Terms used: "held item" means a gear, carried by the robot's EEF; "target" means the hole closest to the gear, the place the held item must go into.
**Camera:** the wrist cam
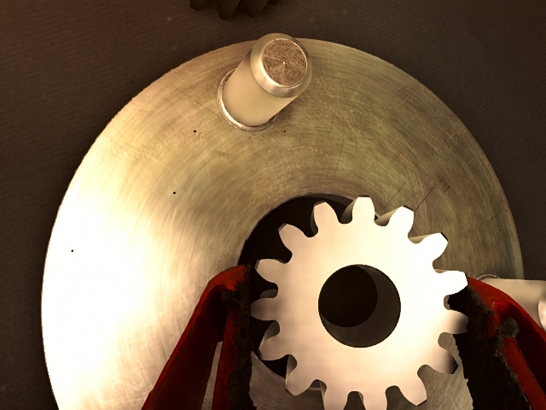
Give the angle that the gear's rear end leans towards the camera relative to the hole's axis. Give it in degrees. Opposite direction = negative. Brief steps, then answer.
If it were straight, the gear would be seen about 29° from end-on
It's seen about 7° from end-on
Its rear end leans 29 - 7 = 22° towards the camera, so its leading end points away from the camera
Answer: 22
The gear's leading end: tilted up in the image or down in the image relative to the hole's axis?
up
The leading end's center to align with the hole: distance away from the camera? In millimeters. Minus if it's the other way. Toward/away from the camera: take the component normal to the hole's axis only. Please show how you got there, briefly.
Leading end at (345, 295), hole at (327, 288)
Gap along the axis ≈ 11.6 mm
Pushed straight in, it lands at (324, 292)
Its miss has a component of 2.4 px towards the camera
Scale that way ≈ 3.42 px/mm
Offset = 2.4 / 3.42 = 0.7 mm
Answer: 0.7
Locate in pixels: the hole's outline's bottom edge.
(317, 389)
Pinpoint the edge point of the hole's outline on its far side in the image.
(408, 298)
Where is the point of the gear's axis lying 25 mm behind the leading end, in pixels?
(359, 305)
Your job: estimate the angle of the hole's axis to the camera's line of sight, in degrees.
27 degrees
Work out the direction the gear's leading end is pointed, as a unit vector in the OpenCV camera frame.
[0.05, 0.11, 0.99]
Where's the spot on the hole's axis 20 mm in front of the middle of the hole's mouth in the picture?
(367, 292)
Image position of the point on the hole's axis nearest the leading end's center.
(348, 290)
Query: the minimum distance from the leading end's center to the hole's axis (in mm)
1.3 mm
